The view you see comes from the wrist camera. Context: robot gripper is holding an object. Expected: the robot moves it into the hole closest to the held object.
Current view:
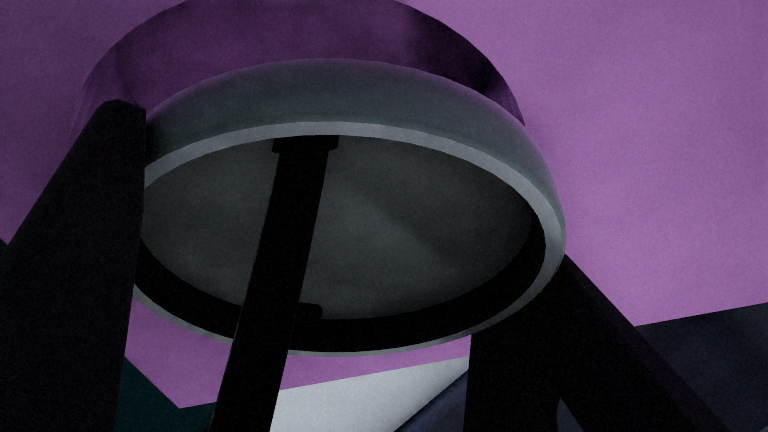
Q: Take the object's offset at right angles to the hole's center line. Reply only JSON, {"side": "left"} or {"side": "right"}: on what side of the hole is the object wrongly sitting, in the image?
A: {"side": "right"}
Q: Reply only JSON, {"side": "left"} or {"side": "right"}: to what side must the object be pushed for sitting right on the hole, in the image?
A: {"side": "left"}
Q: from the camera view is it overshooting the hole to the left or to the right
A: to the right
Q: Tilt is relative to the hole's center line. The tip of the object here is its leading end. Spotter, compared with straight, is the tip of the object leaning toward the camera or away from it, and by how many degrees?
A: Toward the camera, 8°
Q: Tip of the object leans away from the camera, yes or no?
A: No
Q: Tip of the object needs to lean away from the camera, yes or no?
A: Yes
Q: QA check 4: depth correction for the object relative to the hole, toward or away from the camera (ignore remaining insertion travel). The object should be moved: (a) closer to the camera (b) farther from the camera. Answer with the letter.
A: b
